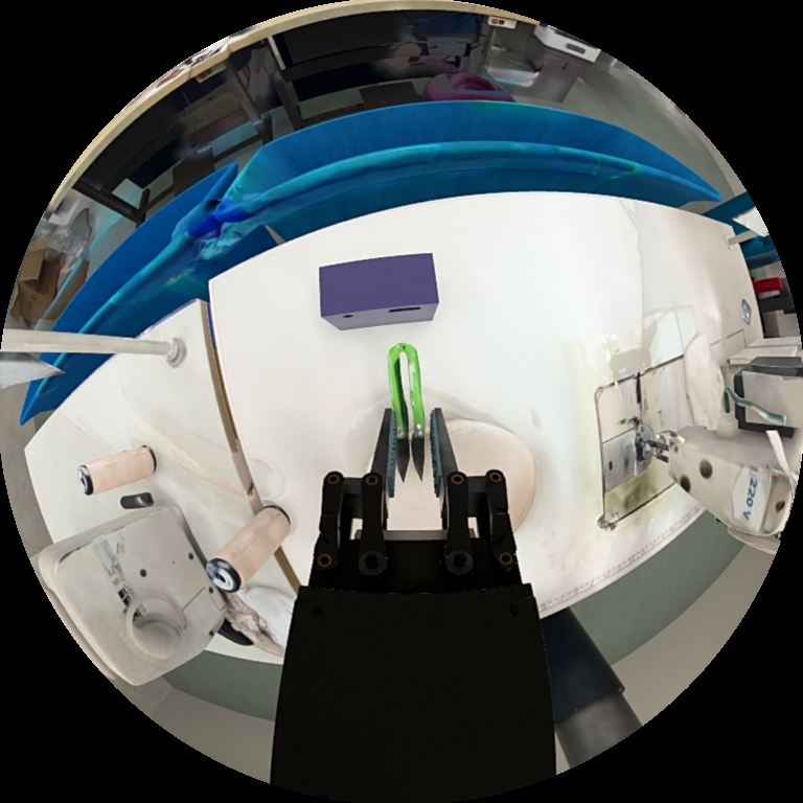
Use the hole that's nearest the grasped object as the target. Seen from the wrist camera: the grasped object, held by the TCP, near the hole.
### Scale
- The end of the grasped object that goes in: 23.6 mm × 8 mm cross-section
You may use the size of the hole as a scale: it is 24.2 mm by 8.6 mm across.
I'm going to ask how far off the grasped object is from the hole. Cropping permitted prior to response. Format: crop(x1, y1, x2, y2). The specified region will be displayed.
crop(340, 290, 550, 500)
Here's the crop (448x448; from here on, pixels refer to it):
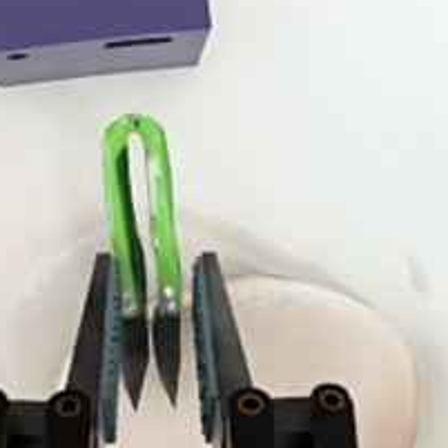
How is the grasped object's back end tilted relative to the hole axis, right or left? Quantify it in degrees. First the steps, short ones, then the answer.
Leading end at x=130, y=114
50 mm back along its center line: x=145, y=259
If it were straight, that would be at x=145, y=259
The difference has a component of 0.7 px right
At about 2.93 px/mm, that's 0.7 / 2.93 = 0.2 mm
Its back end leans asin(0.2 / 50) = 0° that way
Answer: 0 degrees
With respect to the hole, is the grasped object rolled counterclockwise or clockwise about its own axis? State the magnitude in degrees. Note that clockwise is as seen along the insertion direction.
2 degrees clockwise
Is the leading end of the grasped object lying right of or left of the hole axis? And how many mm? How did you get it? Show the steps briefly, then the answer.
Leading end at x=130, y=114, hole at x=138, y=42
Gap along the axis ≈ 25.6 mm
Pushed straight in, it lands at x=123, y=42
Its miss has a component of 14.4 px left
Scale that way ≈ 2.88 px/mm
Offset = 14.4 / 2.88 = 5.0 mm
Answer: 5.0 mm left
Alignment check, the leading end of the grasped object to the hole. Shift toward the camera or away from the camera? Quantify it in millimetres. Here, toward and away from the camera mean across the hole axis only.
Hard to tell from this view: probably between 1.0 mm toward and 13.0 mm away. I'd look again from closer, or from another side.
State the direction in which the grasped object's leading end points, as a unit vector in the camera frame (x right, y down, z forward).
[-0.10, -0.99, -0.07]
